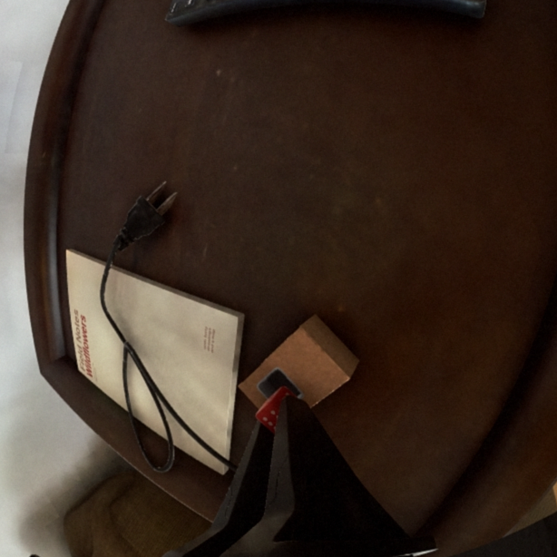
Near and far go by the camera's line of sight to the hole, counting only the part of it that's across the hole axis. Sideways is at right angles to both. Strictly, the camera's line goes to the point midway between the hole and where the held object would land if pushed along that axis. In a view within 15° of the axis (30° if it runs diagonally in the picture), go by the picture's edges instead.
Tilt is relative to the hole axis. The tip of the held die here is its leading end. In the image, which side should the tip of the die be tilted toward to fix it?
Right
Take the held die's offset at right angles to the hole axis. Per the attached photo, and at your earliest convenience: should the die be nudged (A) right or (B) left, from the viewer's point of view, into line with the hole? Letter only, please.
B
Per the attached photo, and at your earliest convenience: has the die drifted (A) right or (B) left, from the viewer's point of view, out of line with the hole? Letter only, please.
A
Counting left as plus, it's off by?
-5.9 mm
